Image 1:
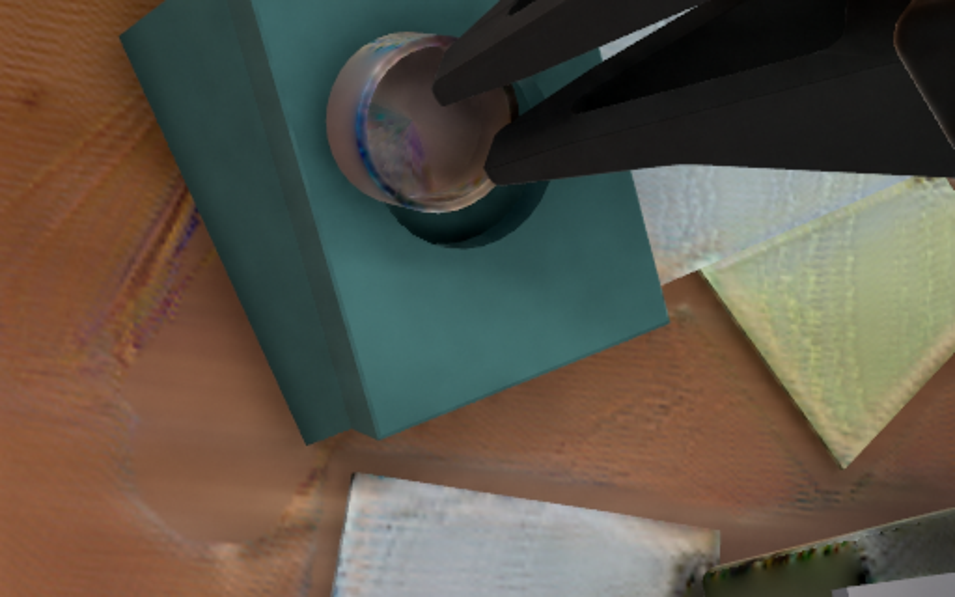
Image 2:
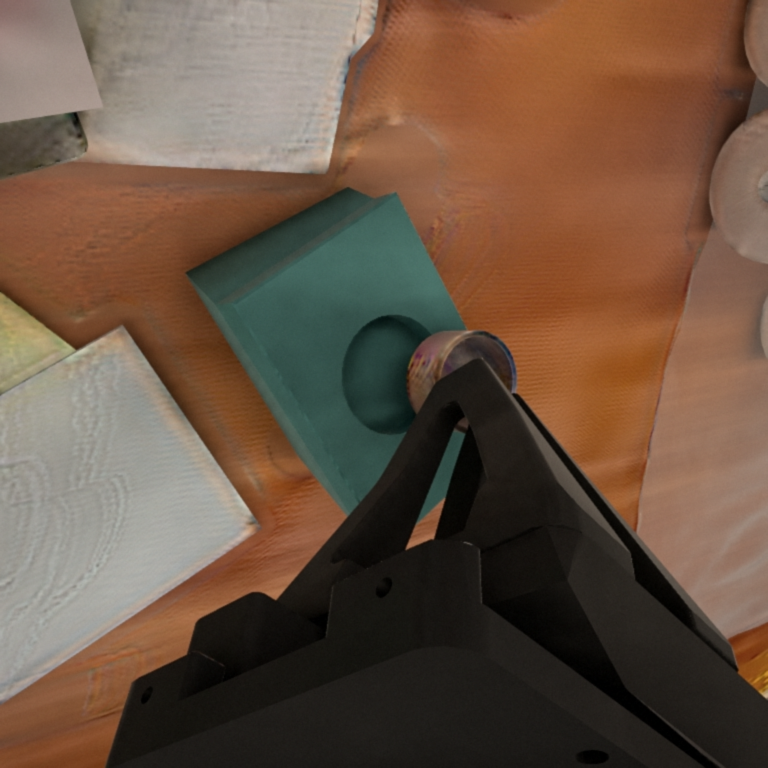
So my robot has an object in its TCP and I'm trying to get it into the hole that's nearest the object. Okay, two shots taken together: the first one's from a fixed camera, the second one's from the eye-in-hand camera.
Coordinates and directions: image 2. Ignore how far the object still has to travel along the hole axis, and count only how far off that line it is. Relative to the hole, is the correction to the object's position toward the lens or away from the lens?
Toward the lens
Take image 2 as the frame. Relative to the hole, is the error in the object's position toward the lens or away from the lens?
Away from the lens
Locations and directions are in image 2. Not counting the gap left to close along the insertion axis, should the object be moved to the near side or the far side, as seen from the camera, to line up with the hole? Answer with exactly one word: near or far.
near
